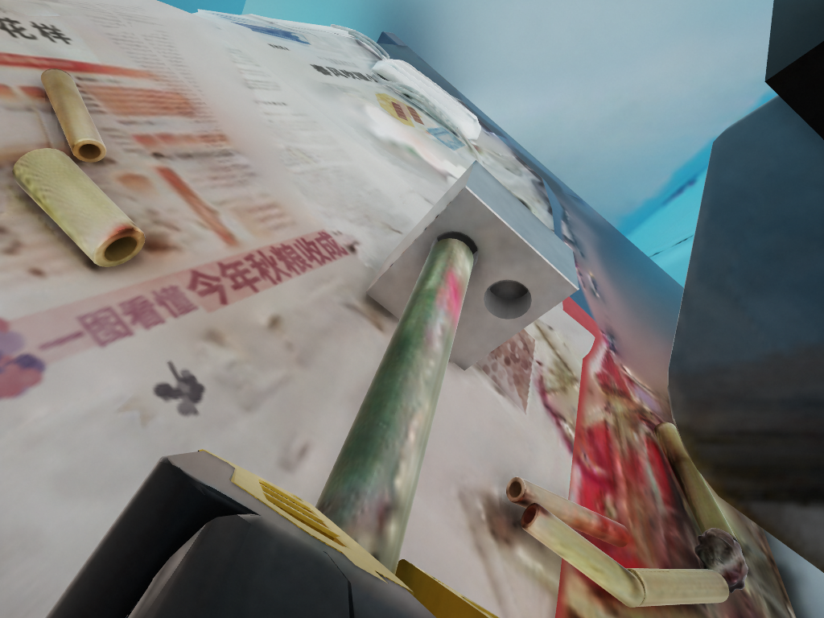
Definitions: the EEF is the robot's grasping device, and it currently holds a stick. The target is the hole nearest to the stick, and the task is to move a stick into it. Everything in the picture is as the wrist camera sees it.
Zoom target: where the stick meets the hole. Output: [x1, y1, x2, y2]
[340, 180, 530, 370]
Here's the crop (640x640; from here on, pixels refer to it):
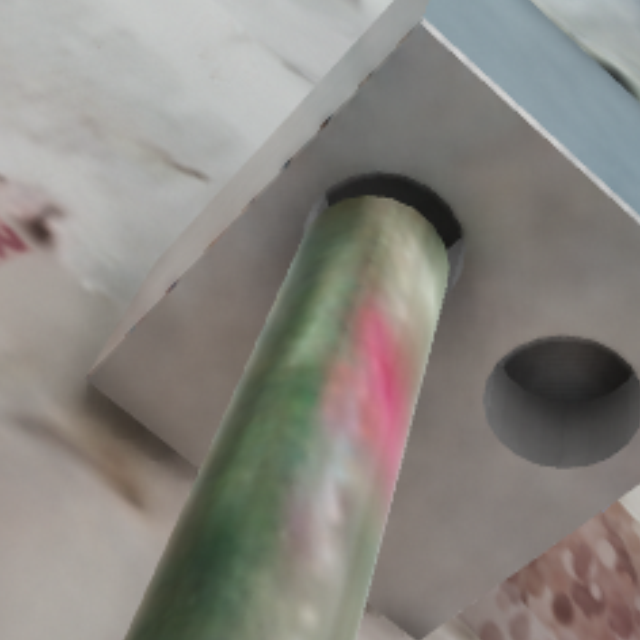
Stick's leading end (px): (373, 264)
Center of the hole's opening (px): (382, 248)
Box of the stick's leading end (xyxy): [299, 194, 448, 329]
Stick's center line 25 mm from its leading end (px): (343, 349)
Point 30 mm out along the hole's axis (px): (347, 353)
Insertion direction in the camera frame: [0.23, -0.56, 0.80]
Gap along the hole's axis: 1.8 mm
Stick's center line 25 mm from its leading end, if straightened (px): (344, 351)
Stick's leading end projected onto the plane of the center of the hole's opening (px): (375, 258)
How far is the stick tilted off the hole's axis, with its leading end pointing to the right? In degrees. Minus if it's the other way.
0
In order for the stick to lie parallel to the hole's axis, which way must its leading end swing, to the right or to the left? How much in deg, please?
0°
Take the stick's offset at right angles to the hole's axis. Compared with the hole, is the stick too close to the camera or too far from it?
Too far
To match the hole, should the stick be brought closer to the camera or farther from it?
Closer
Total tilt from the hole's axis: 1°
